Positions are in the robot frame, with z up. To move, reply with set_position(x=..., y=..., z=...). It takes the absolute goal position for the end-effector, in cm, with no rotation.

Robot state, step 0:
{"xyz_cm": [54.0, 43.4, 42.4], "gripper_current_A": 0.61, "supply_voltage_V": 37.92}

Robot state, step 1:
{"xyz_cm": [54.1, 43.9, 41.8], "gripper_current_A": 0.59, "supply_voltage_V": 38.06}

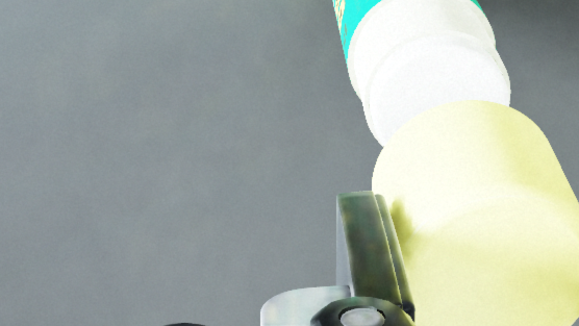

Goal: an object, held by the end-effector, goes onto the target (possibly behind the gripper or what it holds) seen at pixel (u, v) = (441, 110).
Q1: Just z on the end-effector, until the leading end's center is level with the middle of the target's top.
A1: set_position(x=54.1, y=43.9, z=39.9)
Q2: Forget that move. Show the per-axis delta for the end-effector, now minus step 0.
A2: [0.1, 0.5, -0.6]
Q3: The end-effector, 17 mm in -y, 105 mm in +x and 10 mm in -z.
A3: set_position(x=64.6, y=42.2, z=40.8)
